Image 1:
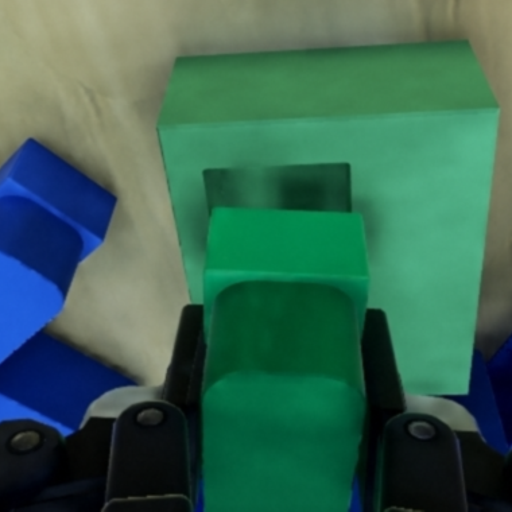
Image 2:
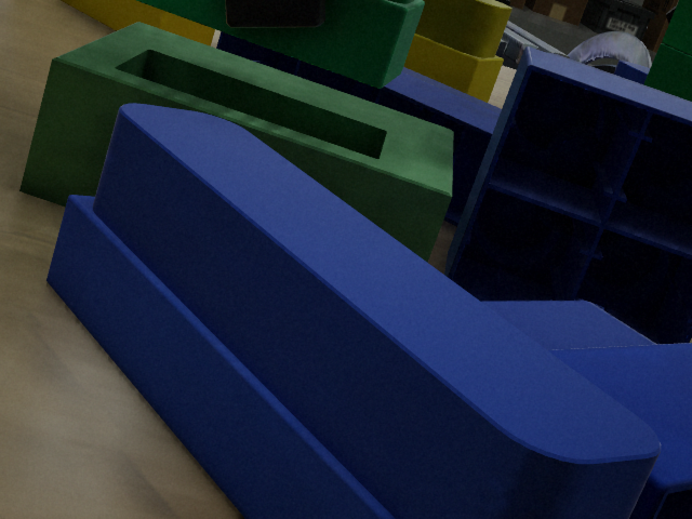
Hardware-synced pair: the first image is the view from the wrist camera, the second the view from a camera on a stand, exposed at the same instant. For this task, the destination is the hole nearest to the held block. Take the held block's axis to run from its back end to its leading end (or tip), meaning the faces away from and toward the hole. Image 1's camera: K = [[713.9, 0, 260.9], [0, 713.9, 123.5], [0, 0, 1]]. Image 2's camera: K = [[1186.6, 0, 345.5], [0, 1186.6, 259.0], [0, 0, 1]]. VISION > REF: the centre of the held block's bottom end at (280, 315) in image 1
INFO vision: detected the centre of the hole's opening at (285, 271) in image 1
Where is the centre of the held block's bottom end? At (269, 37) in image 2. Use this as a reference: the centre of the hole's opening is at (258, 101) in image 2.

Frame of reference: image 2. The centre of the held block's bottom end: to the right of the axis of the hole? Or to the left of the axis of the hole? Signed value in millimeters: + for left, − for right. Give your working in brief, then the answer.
Leading end at (269, 37), hole at (258, 101)
Gap along the axis ≈ 16.1 mm
Pushed straight in, it lands at (250, 99)
Its miss has a component of 7.5 px left
Scale that way ≈ 4.09 px/mm
Offset = 7.5 / 4.09 = 1.8 mm
So: 1.8
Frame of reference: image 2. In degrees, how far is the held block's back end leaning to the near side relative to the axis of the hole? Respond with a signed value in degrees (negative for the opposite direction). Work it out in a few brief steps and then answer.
If it were straight, the held block would be seen about 81° from end-on
It's seen about 81° from end-on
Its back end leans 81 - 81 = 0°
So: 0
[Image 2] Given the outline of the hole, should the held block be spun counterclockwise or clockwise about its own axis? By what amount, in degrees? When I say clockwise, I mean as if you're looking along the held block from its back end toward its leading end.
Counterclockwise, 6°
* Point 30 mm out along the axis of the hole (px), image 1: (284, 371)
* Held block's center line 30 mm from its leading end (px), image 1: (279, 433)
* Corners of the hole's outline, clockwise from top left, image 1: (201, 169), (350, 162), (354, 356), (232, 359)
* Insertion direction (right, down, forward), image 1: [0.04, -0.54, 0.84]
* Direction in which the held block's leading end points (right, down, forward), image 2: [-0.31, 0.90, 0.31]
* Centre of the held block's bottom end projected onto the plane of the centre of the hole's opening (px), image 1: (281, 266)
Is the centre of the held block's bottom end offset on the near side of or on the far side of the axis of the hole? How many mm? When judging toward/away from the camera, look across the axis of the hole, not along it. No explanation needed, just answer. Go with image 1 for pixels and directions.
Near side, 1.7 mm
